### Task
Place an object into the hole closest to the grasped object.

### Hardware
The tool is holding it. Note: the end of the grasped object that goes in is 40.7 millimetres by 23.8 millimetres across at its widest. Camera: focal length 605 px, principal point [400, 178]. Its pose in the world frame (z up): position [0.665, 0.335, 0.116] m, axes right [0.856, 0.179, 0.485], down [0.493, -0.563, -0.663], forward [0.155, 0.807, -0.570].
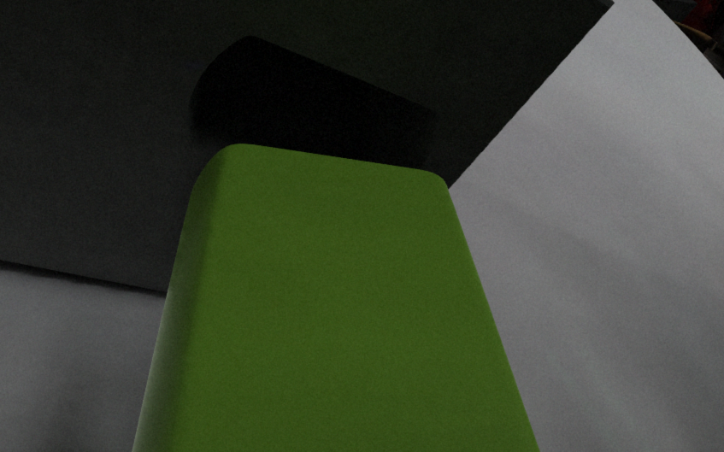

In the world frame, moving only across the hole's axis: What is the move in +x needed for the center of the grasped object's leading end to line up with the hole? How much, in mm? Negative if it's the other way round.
0.4
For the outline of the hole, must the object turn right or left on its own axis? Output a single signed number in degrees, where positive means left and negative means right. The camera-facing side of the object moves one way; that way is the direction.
-14
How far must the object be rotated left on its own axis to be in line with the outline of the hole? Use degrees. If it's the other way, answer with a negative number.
-14
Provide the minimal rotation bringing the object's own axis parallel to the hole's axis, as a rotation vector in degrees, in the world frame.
[3, 1, 2]
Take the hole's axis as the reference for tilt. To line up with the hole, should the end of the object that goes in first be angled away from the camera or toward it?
toward
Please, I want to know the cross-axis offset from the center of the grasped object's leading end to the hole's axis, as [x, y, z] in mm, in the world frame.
[0.4, 0.1, -0.3]
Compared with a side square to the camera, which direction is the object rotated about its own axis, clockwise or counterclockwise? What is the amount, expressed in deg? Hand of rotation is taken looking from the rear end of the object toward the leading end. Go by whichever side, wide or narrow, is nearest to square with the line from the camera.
clockwise, 15°
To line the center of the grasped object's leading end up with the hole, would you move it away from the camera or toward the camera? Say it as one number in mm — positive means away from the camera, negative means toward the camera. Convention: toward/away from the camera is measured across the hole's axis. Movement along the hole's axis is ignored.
0.4
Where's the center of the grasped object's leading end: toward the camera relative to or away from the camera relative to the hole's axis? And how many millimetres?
toward, 0.4 mm
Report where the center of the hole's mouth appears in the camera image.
[317, 132]
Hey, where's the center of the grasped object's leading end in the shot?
[322, 215]
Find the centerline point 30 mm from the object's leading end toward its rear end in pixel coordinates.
[333, 402]
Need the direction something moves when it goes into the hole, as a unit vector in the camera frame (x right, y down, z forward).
[-0.15, -0.70, 0.69]
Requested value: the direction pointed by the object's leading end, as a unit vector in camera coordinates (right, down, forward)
[-0.14, -0.66, 0.74]
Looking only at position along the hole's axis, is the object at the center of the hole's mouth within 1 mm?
no
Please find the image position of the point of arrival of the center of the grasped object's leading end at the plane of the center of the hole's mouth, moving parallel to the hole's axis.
[316, 130]
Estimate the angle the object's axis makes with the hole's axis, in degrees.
4°
